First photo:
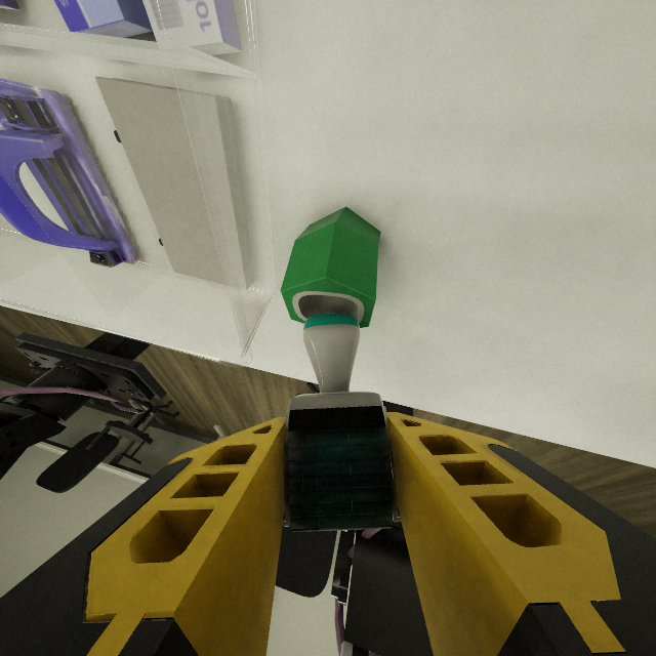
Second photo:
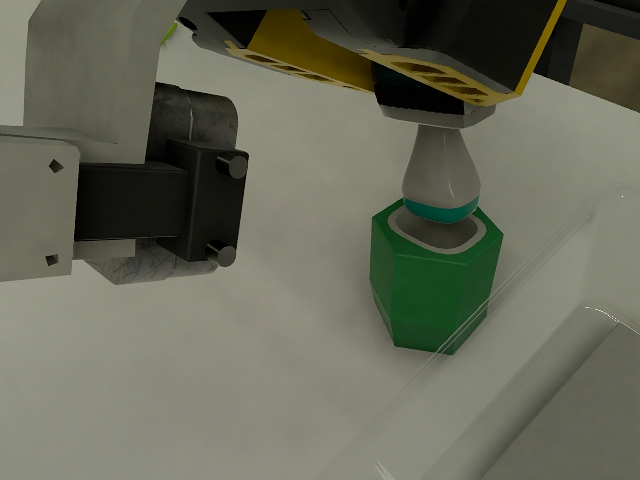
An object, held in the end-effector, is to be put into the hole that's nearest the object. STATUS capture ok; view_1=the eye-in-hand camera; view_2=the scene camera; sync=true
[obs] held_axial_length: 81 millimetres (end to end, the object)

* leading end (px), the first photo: (330, 320)
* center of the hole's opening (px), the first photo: (328, 310)
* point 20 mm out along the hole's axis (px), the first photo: (322, 348)
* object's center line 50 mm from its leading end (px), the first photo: (336, 429)
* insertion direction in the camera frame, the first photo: [0.13, -0.88, 0.46]
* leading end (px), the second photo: (441, 212)
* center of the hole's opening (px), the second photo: (436, 224)
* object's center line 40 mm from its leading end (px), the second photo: (437, 109)
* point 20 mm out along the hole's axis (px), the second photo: (442, 178)
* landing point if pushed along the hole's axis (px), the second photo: (440, 217)
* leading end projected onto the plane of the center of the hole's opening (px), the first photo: (331, 316)
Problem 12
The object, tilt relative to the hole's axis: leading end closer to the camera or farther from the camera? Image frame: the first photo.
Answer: farther
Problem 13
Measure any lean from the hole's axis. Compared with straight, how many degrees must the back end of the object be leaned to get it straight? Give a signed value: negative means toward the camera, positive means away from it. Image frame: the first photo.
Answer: +2°
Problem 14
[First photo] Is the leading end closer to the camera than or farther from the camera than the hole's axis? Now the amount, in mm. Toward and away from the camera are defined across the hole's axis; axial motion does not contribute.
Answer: farther, 4.9 mm
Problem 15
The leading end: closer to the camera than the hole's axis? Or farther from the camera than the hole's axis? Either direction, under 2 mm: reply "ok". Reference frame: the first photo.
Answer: farther
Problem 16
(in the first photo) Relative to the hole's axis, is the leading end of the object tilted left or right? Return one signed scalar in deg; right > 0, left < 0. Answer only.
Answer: -10
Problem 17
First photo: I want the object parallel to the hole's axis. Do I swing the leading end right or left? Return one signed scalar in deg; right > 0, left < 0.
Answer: 10
